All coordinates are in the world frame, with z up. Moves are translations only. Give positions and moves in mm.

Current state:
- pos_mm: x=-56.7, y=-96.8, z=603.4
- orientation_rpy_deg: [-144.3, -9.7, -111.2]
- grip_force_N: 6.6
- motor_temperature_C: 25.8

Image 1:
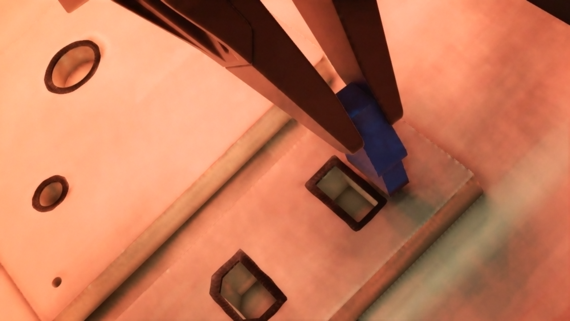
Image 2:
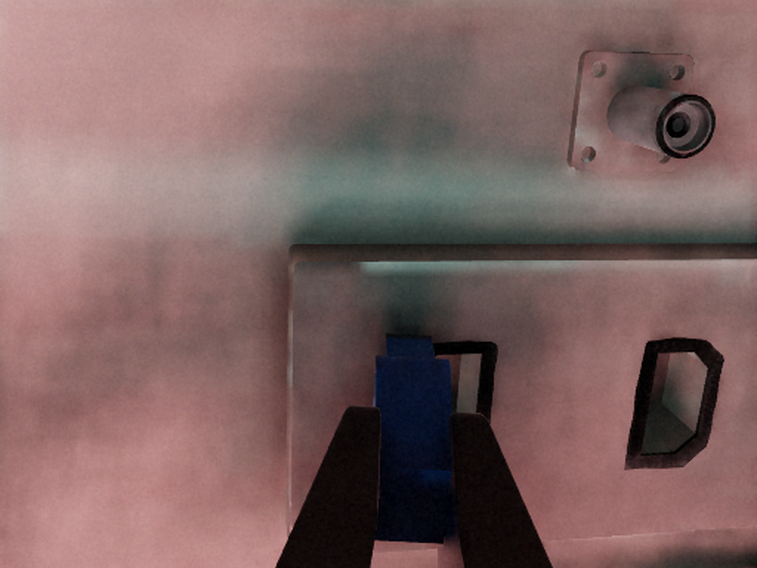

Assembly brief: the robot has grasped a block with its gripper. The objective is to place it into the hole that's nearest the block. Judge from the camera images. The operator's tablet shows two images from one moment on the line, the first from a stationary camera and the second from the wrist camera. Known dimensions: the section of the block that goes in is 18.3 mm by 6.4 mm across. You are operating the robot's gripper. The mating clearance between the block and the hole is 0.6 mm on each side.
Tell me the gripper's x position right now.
-56.7 mm
